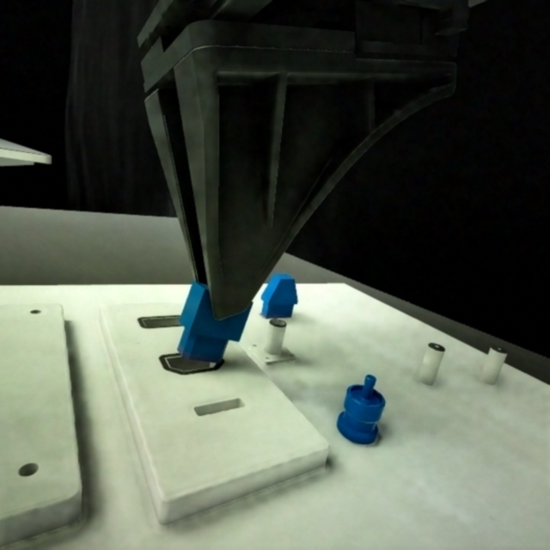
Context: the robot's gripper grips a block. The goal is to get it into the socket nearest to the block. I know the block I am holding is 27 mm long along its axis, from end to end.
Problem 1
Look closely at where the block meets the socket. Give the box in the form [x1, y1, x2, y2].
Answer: [140, 280, 250, 390]
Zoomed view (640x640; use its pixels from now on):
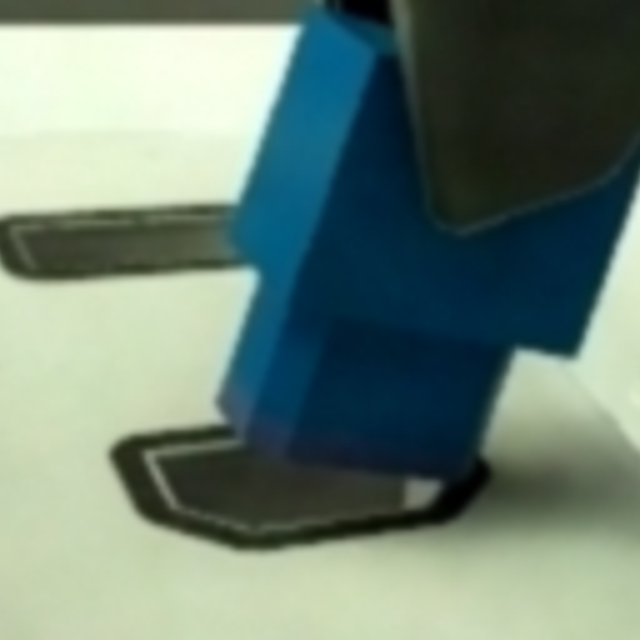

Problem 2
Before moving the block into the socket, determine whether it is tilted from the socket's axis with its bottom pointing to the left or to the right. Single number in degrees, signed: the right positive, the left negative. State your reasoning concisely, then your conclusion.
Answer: Bottom at [349, 447]
10 mm back along its center line: [401, 304]
If it were straight, that would be at [369, 308]
The difference has a component of 31.9 px to the right
At about 15.71 px/mm, that's 31.9 / 15.71 = 2.0 mm
Its back end leans asin(2.0 / 10) = 12° that way, so its bottom points to the left
Answer: -12

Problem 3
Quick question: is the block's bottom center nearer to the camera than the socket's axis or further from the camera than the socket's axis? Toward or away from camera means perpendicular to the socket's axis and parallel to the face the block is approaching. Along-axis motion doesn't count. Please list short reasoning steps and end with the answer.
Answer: Bottom at [349, 447], socket at [312, 475]
Gap along the axis ≈ 2.9 mm
Pushed straight in, it lands at [344, 486]
Its miss has a component of 8.8 px nearer to the camera
Scale that way ≈ 7.95 px/mm
Offset = 8.8 / 7.95 = 1.1 mm
Answer: nearer

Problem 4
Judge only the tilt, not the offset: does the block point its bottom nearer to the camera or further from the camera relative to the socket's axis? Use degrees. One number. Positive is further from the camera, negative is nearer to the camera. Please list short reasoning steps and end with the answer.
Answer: If it were straight, the block would be seen about 61° from end-on
It's seen about 72° from end-on
Its back end leans 72 - 61 = 11° further from the camera, so its bottom points nearer to the camera
Answer: -11
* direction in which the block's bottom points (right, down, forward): [-0.34, 0.94, 0.04]
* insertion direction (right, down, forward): [-0.18, 0.95, 0.26]
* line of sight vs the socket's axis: 60 degrees
